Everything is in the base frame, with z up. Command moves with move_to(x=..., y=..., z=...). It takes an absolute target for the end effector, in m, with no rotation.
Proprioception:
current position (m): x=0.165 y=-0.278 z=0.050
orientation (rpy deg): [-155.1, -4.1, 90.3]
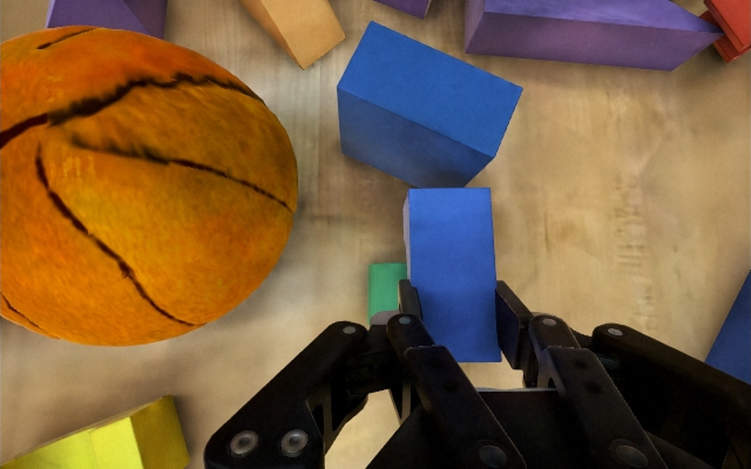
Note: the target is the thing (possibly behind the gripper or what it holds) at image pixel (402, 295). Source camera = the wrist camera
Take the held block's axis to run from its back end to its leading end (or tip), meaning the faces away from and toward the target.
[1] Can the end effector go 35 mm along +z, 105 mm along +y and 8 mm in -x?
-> move_to(x=0.157, y=-0.173, z=0.085)
